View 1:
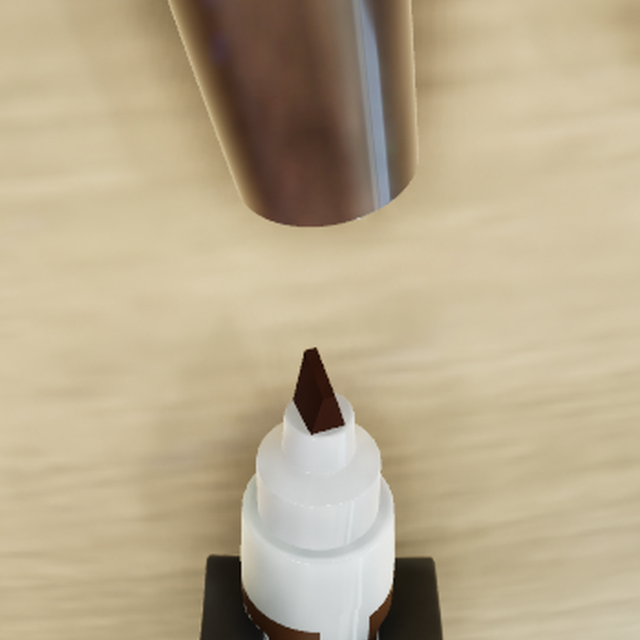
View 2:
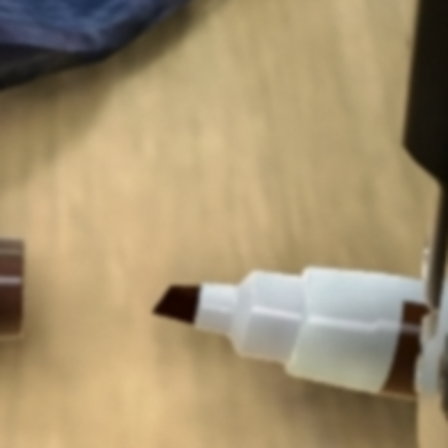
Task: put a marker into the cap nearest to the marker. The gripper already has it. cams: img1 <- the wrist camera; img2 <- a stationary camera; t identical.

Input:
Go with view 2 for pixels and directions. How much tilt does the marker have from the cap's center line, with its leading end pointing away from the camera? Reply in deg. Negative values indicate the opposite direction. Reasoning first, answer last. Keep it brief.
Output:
If it were straight, the marker would be seen about 96° from end-on
It's seen about 89° from end-on
Its back end leans 96 - 89 = 7° closer to the camera, so its leading end points farther from the camera
Final answer: 7
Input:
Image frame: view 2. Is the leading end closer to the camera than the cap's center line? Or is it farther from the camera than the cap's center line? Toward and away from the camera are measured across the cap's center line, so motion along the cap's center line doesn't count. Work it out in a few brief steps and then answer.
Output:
View 2: leading end at [153, 301], cap at [23, 288]
View 1: leading end at [317, 361], cap at [327, 168]
Let g be the gap along the axis, d the offset away from view 2's camera, and s the offset downward in view 2
s ≈ 1.6 mm
In view 2 it looks 19.5 mm out along the axis: 1.0 g + 0.01 d = 19.5
In view 1 it looks -4.5 mm across the axis (right is positive): 0.66 d - 0.76 s = -4.5
Solving: g = 19.5 mm, d = -5.0 mm
Final answer: closer
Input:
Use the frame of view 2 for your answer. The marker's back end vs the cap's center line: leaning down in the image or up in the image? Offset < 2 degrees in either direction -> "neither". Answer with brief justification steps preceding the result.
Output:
Leading end at [153, 301]
30 mm back along its center line: [363, 334]
If it were straight, that would be at [361, 305]
The difference has a component of 28.3 px down in the image
At about 6.89 px/mm, that's 28.3 / 6.89 = 4.1 mm
Its back end leans asin(4.1 / 30) = 8° that way, so its leading end points up in the image
Final answer: down
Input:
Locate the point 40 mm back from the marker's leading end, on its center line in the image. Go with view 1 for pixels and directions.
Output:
[315, 598]
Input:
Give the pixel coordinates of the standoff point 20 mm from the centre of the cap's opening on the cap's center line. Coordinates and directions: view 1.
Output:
[362, 336]
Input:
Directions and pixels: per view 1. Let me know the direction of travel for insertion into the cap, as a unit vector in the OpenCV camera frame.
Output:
[-0.14, -0.83, -0.54]
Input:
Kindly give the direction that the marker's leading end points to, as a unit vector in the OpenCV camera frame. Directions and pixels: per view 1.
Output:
[0.04, -0.85, -0.53]
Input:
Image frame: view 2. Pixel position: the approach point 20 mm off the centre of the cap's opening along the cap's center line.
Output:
[154, 290]
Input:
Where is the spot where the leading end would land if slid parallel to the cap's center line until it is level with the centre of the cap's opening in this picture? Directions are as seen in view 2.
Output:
[22, 298]
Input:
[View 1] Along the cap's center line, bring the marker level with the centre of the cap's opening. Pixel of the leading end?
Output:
[277, 198]
